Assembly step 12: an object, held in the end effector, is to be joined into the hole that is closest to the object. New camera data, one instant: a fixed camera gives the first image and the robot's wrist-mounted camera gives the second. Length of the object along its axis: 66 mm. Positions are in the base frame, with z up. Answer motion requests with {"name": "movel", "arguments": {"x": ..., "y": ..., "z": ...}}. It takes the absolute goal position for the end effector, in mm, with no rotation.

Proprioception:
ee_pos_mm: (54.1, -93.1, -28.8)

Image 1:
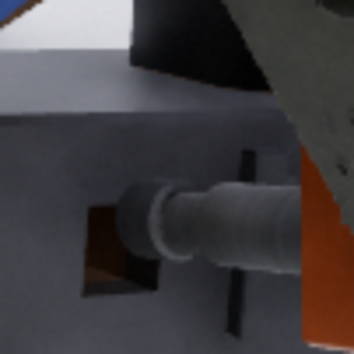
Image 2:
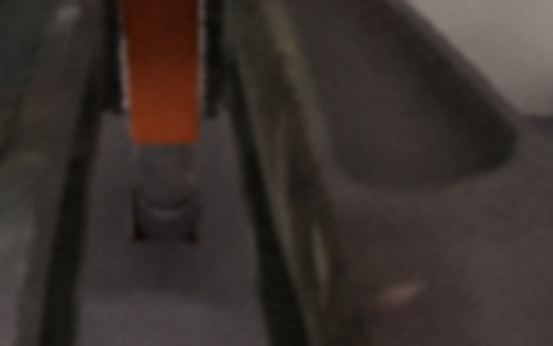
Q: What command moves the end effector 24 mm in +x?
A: {"name": "movel", "arguments": {"x": 78.1, "y": -93.1, "z": -28.8}}
